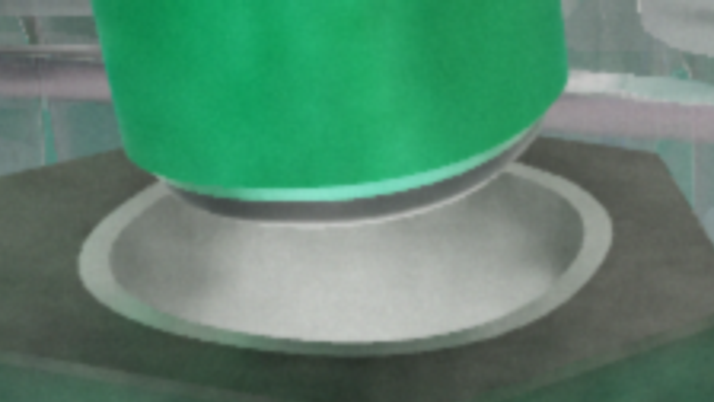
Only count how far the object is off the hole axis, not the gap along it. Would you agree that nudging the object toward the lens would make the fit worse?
No

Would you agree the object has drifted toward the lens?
No

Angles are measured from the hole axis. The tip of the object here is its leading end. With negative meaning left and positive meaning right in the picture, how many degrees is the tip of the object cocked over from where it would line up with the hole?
6.7°

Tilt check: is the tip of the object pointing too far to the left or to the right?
right

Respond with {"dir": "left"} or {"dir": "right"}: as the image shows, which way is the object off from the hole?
{"dir": "right"}

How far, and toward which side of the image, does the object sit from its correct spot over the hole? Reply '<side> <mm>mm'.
right 0.7mm

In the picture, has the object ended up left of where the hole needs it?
No
